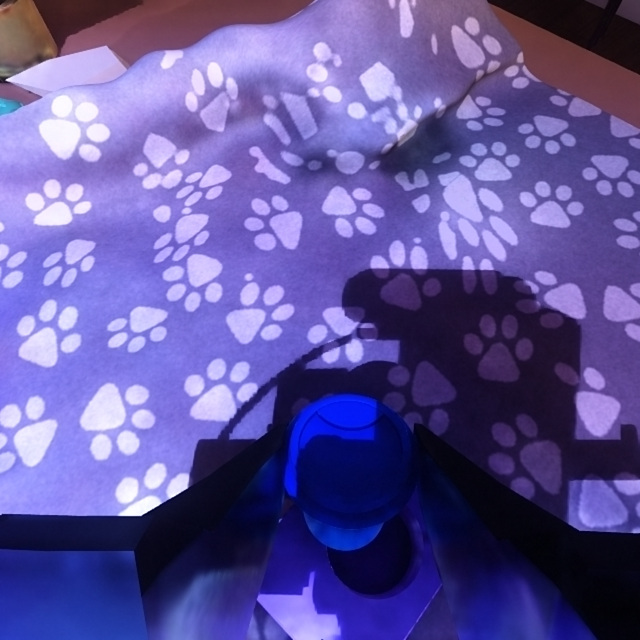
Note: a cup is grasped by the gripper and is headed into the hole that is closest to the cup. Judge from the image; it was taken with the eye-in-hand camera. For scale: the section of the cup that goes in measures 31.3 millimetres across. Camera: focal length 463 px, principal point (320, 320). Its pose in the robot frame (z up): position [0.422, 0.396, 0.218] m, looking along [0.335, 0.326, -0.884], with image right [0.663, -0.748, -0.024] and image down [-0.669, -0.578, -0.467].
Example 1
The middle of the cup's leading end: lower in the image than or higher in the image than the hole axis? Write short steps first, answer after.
Leading end at (344, 509), hole at (374, 542)
Gap along the axis ≈ 5.2 mm
Pushed straight in, it lands at (343, 510)
Its miss has a component of 31.8 px toward the top of the picture
Scale that way ≈ 3.2 px/mm
Offset = 31.8 / 3.2 = 9.9 mm
Answer: higher

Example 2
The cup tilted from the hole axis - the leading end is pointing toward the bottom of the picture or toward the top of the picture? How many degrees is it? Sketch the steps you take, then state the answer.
Leading end at (344, 509)
30 mm back along its center line: (347, 469)
If it were straight, that would be at (346, 497)
The difference has a component of 29.3 px toward the top of the picture
At about 3.69 px/mm, that's 29.3 / 3.69 = 7.9 mm
Its tail end leans asin(7.9 / 30) = 15° that way, so its leading end points toward the bottom of the picture
Answer: down, 15°

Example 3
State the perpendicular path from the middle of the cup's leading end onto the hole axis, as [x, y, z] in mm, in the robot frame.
[-0.7, -14.1, 0.0]

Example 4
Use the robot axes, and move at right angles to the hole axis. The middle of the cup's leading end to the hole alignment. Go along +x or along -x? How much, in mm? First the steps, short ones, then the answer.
Move right ≈ 10.1 mm, along [0.66, -0.75, 0.00]
Move toward the bottom of the picture ≈ 9.9 mm, along [-0.75, -0.66, 0.00]
x: 10.1 × 0.66 + 9.9 × -0.75 = -0.8 mm
Answer: -x, 0.8 mm

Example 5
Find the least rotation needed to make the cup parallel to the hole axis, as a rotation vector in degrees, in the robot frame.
[9, -12, 0]

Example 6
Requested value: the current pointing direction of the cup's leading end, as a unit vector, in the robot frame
[-0.21, -0.16, -0.96]
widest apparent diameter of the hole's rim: 109 px
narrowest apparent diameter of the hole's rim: 97 px
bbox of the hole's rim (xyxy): [326, 491, 423, 599]
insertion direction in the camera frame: [0.02, 0.47, 0.88]
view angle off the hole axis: 5°
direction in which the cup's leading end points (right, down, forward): [0.00, 0.68, 0.73]
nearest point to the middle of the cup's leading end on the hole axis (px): (375, 541)
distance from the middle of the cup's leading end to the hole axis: 14.1 mm
